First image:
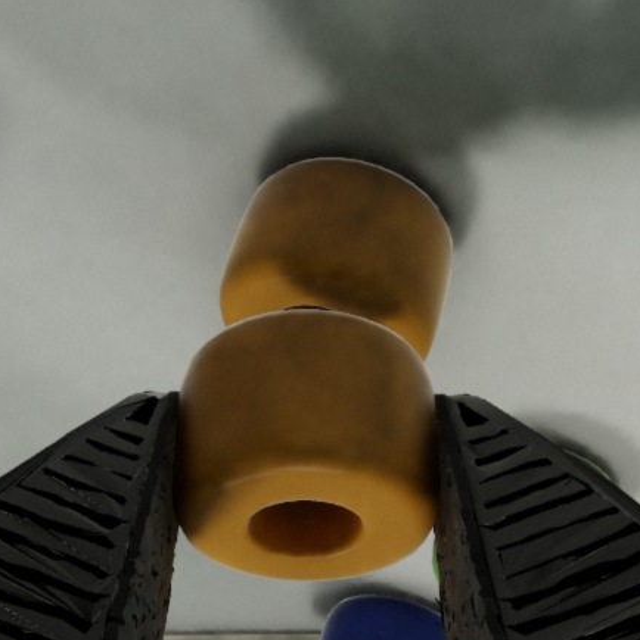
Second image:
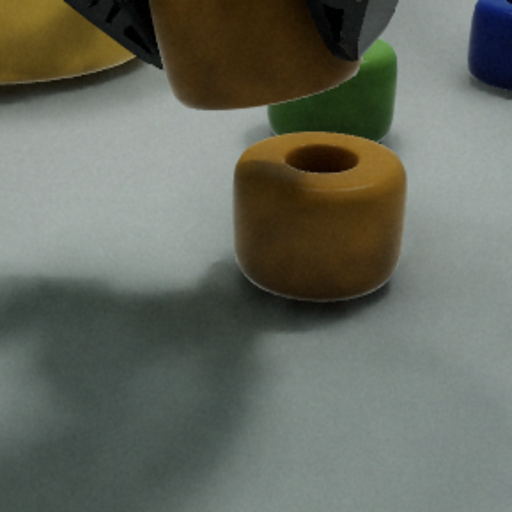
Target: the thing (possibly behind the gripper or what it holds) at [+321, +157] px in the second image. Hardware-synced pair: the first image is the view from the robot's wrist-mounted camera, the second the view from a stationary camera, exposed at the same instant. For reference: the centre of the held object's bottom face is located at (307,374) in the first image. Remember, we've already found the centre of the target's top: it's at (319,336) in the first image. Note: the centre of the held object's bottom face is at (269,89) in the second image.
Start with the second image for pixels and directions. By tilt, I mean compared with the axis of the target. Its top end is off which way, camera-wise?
Away from the camera.
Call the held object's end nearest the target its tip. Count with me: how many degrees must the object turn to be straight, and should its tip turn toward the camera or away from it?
7 degrees, away from the camera.
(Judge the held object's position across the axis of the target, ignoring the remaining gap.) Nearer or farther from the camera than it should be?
nearer
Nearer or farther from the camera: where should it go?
farther
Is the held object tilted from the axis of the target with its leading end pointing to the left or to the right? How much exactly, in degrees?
Right, 11 degrees
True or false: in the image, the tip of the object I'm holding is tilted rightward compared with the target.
True
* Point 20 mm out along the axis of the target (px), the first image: (278,474)
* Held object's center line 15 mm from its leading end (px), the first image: (306,494)
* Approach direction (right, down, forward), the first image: [0.24, -0.74, 0.62]
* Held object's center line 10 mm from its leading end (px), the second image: (256,15)
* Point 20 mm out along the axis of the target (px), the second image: (326,27)
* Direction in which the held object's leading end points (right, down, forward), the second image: [0.17, 0.89, 0.43]
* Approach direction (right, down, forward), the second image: [-0.03, 0.84, 0.55]
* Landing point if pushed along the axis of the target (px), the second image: (268,179)
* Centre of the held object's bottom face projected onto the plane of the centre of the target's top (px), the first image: (335,279)
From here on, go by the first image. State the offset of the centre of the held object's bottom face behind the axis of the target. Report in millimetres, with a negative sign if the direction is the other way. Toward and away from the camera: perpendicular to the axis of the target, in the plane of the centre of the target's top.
-12.2
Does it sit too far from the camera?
No.
